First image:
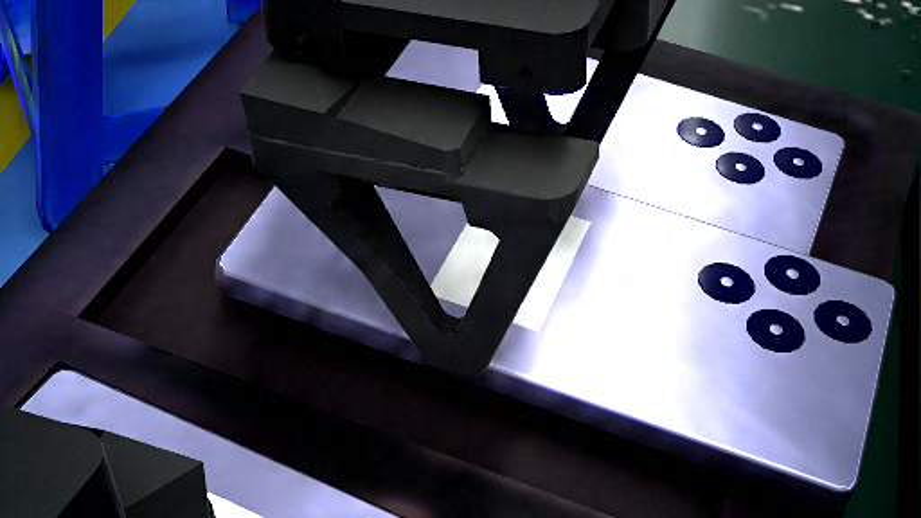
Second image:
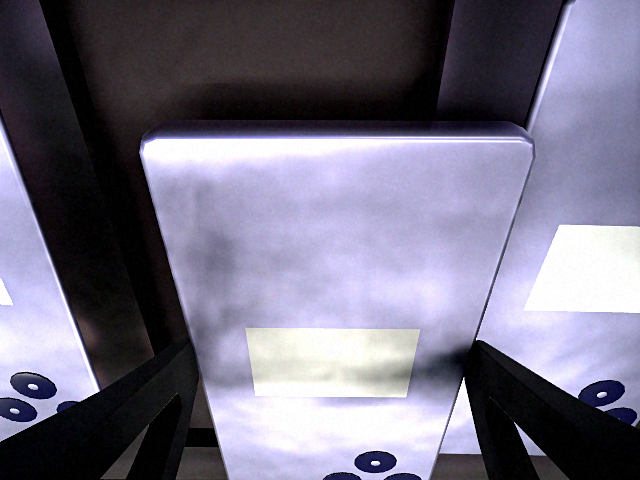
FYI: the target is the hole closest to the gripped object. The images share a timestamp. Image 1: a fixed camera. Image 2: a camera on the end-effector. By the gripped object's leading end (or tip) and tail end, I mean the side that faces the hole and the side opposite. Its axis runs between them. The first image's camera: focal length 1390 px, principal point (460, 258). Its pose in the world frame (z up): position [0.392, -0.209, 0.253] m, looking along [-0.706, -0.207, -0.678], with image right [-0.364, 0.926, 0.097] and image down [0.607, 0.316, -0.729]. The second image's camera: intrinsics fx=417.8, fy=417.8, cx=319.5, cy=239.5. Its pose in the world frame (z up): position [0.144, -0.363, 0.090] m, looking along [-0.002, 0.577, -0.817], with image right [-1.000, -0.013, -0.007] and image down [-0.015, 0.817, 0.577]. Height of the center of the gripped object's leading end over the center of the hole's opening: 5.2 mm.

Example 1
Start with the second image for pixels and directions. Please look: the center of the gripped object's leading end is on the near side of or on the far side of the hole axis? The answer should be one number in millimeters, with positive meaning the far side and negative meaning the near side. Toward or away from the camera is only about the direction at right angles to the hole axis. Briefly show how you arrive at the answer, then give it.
The second image: leading end at (330, 371), hole at (269, 297)
The first image: leading end at (560, 298), hole at (437, 324)
Let g be the gap along the axis, d the offset away from the second image's camera, and s the offset to the right in the second image
s ≈ 19.3 mm
In the second image it looks 20.0 mm out along the axis: 0.69 g + 0.72 d - 0.08 s = 20.0
In the first image it looks 10.4 mm out along the axis: 0.7 g - 0.24 d + 0.67 s = 10.4
Solving: g = 5.0 mm, d = 25.1 mm
So: +25.1
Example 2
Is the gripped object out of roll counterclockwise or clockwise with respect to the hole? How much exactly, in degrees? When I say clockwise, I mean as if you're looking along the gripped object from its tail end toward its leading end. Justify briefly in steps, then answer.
Across its leading end, its midline runs from (209, 370) to (452, 372)
Matched to the hole, that would run from (209, 369) to (452, 373)
So it's rolled about 1° counterclockwise
So: 1 deg counterclockwise
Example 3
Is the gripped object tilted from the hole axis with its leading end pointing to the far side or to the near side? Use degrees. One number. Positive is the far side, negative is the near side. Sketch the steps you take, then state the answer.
Leading end at (330, 371)
10 mm back along its center line: (330, 400)
If it were straight, that would be at (330, 400)
The difference has a component of 0.2 px to the far side
At about 2.07 px/mm, that's 0.2 / 2.07 = 0.1 mm
Its tail end leans asin(0.1 / 10) = 1° that way, so its leading end points to the near side
So: -1
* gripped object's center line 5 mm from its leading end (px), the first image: (563, 284)
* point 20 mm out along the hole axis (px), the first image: (444, 267)
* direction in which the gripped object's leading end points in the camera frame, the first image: [-0.11, 0.72, 0.68]
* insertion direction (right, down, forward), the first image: [-0.10, 0.73, 0.68]
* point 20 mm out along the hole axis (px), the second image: (260, 353)
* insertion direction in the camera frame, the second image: [0.01, -0.58, 0.82]
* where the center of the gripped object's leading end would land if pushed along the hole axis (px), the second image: (330, 358)
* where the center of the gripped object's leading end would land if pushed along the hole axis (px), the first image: (557, 313)
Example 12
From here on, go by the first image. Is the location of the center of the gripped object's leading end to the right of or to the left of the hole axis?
right
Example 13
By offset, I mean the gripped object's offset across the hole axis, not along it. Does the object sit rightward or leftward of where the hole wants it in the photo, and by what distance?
Rightward, 29.6 mm
